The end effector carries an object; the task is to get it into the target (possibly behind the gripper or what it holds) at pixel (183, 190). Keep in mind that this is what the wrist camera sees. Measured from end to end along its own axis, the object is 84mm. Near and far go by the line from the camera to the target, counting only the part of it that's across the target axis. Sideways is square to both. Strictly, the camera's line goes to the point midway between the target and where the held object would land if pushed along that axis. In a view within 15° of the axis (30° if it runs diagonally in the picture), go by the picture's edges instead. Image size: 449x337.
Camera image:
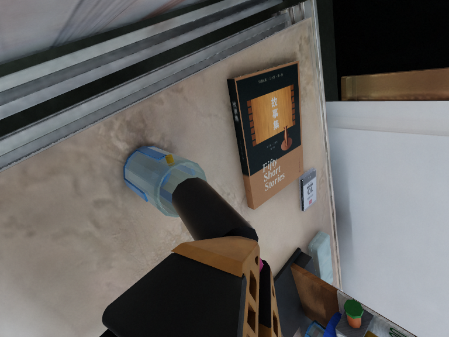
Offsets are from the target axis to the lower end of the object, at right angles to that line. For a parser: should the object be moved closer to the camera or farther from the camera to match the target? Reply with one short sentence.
It should be moved farther from the camera.

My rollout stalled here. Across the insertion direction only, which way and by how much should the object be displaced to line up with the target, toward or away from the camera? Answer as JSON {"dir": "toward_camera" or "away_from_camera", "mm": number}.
{"dir": "away_from_camera", "mm": 3.4}
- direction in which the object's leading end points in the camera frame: [-0.48, -0.37, 0.80]
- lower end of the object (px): (191, 195)
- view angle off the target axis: 36 deg

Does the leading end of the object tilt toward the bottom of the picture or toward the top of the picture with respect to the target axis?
up
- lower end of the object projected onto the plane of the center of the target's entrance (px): (180, 189)

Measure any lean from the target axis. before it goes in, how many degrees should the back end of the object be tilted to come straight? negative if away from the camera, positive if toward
-4°
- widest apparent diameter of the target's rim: 53 px
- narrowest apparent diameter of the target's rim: 42 px
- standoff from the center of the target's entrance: 17.3 mm
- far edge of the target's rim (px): (201, 199)
